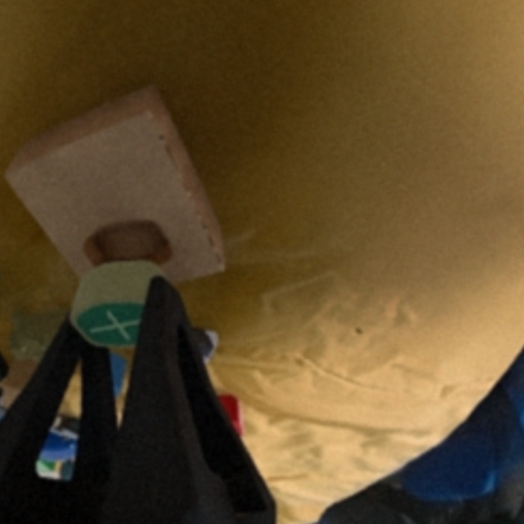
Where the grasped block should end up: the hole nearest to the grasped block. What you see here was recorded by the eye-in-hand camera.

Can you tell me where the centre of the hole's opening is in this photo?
(126, 250)
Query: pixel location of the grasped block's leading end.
(125, 288)
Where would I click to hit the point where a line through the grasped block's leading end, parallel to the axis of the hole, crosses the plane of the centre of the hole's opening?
(130, 257)
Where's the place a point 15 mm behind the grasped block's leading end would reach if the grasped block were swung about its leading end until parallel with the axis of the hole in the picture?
(119, 322)
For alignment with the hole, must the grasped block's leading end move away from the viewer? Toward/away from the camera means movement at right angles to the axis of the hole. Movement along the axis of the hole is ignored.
No
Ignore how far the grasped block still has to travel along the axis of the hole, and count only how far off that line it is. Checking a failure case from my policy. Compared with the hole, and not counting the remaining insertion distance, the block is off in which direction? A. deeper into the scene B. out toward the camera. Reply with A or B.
A
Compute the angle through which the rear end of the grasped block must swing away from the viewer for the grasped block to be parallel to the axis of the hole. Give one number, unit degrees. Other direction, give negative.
-1
